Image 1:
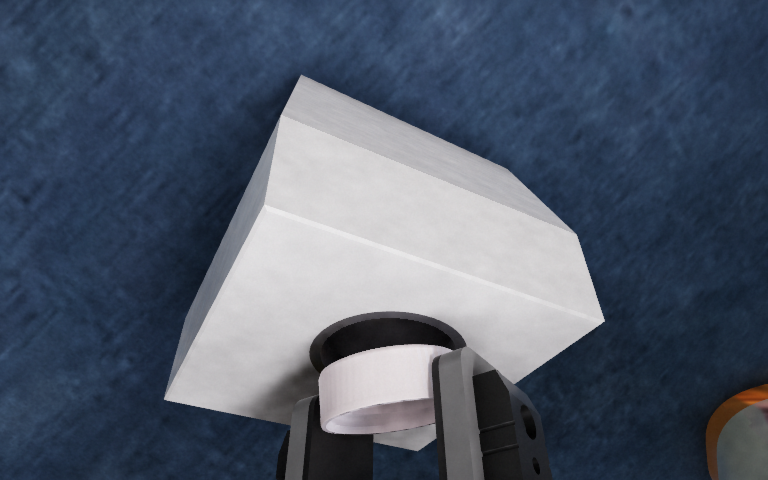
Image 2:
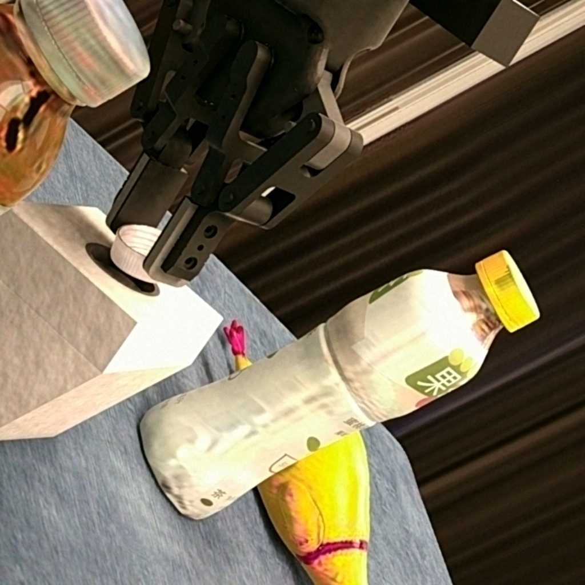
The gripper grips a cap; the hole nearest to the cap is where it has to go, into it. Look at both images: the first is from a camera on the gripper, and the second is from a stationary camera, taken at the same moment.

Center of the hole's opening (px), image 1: [388, 356]
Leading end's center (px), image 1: [388, 366]
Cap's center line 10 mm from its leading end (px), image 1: [395, 411]
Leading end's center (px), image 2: [144, 265]
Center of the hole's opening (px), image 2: [122, 269]
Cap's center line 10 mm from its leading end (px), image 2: [152, 246]
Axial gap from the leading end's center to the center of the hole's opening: 7 mm
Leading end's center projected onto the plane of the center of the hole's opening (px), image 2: [136, 278]
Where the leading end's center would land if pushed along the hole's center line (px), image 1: [388, 341]
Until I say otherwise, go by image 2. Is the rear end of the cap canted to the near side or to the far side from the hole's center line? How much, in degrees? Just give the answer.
Near side, 9°
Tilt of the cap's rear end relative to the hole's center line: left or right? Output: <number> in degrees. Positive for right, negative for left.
-13
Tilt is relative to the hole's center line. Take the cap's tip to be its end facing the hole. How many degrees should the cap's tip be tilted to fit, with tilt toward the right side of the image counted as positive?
-13°
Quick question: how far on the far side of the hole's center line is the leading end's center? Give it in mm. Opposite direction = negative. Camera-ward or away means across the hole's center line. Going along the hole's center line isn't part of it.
1
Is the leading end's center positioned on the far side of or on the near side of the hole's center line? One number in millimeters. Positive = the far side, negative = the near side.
1
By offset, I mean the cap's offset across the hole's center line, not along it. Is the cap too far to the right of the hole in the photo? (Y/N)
Y
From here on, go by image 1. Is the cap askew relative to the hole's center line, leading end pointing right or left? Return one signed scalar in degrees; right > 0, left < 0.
-7
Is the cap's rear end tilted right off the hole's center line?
Yes
